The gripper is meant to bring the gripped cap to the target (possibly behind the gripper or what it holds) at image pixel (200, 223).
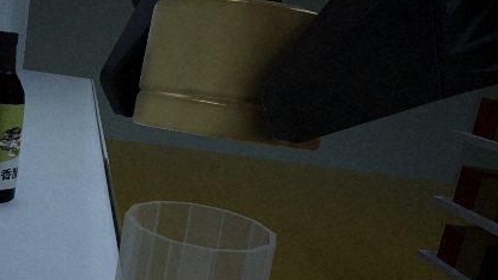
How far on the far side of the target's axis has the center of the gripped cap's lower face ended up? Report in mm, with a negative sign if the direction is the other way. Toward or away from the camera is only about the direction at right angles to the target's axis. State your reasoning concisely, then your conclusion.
Lower end at (224, 136), target at (200, 223)
Gap along the axis ≈ 19.3 mm
Pushed straight on, it lands at (207, 226)
Its miss has a component of 1.2 px to the near side
Scale that way ≈ 1.36 px/mm
Offset = 1.2 / 1.36 = 0.9 mm
Final answer: -0.9
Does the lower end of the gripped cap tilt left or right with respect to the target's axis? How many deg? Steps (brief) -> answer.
Lower end at (224, 136)
20 mm back along its center line: (240, 36)
If it were straight, that would be at (242, 35)
The difference has a component of 2.1 px left
At about 5.16 px/mm, that's 2.1 / 5.16 = 0.4 mm
Its tail end leans asin(0.4 / 20) = 1° that way, so its lower end points right
Final answer: right, 1 deg
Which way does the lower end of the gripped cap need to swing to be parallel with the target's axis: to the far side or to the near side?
far side
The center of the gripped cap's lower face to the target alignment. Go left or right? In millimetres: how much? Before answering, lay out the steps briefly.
Lower end at (224, 136), target at (200, 223)
Gap along the axis ≈ 19.3 mm
Pushed straight on, it lands at (207, 226)
Its miss has a component of 6.5 px right
Scale that way ≈ 4.8 px/mm
Offset = 6.5 / 4.8 = 1.4 mm
Final answer: left, 1.4 mm
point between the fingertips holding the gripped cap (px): (193, 113)
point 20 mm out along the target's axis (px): (218, 131)
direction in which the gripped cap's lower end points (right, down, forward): [-0.15, 0.98, 0.12]
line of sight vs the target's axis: 73 deg
